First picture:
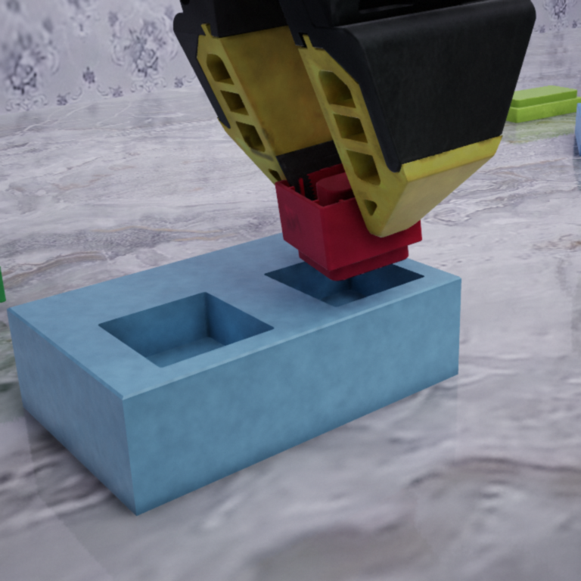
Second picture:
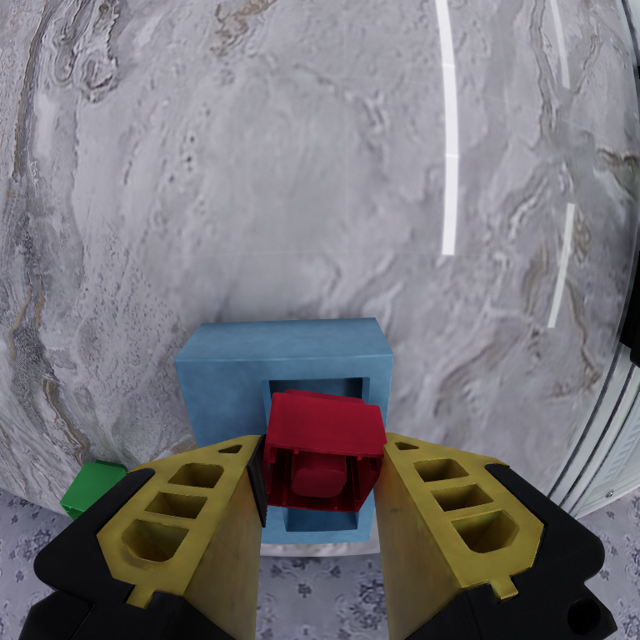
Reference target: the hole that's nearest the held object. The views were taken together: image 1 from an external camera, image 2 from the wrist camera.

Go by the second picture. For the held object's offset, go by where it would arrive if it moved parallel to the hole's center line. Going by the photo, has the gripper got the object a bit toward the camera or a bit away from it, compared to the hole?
A bit toward the camera, 4 mm.
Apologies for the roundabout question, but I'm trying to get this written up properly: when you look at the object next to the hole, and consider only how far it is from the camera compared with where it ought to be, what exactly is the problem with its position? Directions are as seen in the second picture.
It's too close to the camera
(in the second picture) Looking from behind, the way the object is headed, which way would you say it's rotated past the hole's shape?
Clockwise.
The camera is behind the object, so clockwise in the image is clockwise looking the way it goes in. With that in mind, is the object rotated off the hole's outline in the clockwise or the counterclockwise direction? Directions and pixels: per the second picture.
It's rotated off in the clockwise direction.
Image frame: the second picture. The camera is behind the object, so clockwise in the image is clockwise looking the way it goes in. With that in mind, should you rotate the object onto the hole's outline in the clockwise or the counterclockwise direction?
Rotate it in the counterclockwise direction.
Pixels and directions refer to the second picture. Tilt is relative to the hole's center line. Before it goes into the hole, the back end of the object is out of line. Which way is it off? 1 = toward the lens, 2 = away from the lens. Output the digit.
2
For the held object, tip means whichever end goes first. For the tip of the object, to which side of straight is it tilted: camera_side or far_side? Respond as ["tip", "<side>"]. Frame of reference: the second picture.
["tip", "camera_side"]
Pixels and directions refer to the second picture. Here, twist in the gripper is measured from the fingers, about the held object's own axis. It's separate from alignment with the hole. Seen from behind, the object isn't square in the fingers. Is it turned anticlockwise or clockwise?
clockwise
